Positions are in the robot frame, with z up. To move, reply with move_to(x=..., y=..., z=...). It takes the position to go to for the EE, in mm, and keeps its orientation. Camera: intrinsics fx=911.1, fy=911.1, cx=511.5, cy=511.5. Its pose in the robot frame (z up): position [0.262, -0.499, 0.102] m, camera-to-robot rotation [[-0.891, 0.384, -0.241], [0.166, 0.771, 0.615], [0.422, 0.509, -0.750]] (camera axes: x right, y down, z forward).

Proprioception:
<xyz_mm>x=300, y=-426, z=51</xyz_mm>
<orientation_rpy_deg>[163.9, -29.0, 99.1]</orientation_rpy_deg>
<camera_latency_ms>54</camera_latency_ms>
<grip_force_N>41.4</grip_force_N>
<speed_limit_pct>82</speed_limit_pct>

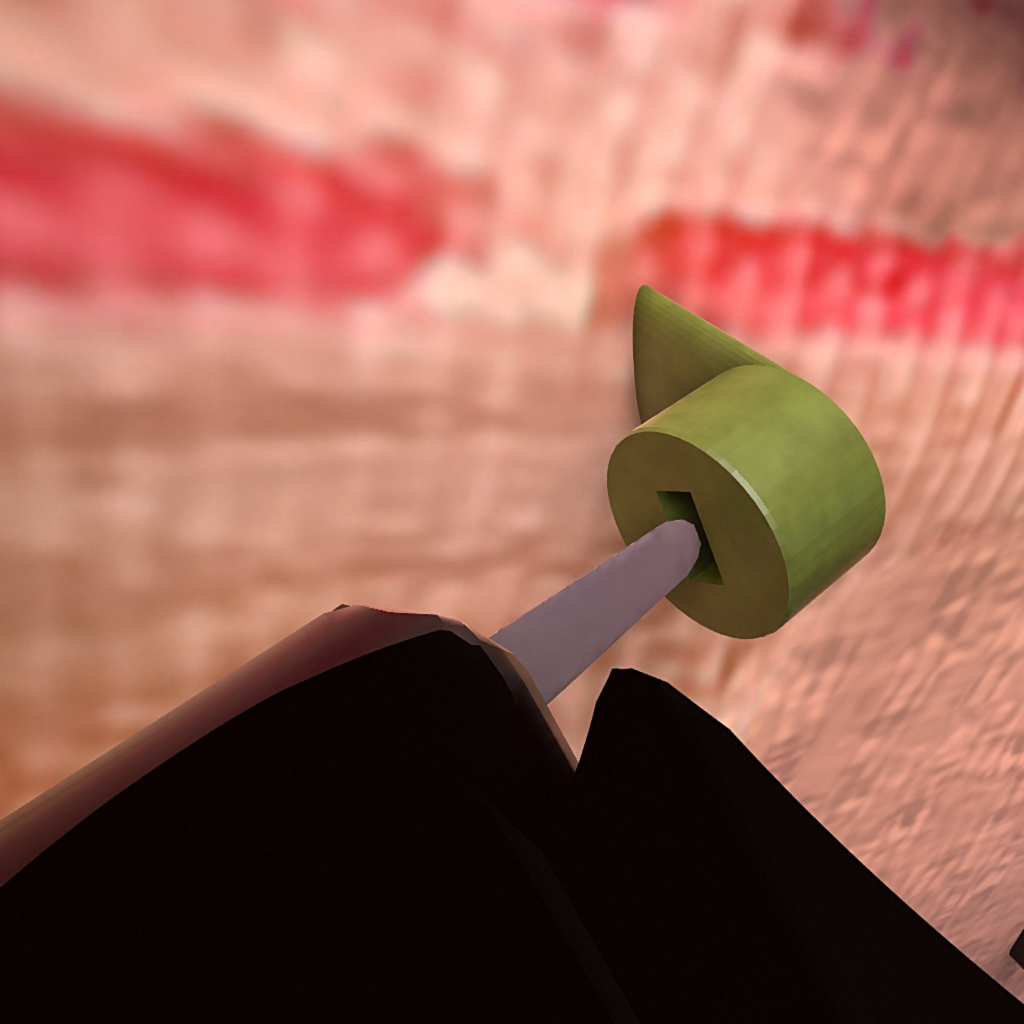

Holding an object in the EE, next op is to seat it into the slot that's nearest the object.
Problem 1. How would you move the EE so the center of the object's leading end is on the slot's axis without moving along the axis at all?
move_to(x=301, y=-422, z=48)
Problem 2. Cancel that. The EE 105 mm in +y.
move_to(x=300, y=-321, z=51)
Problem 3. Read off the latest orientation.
[163.9, -29.0, 99.1]
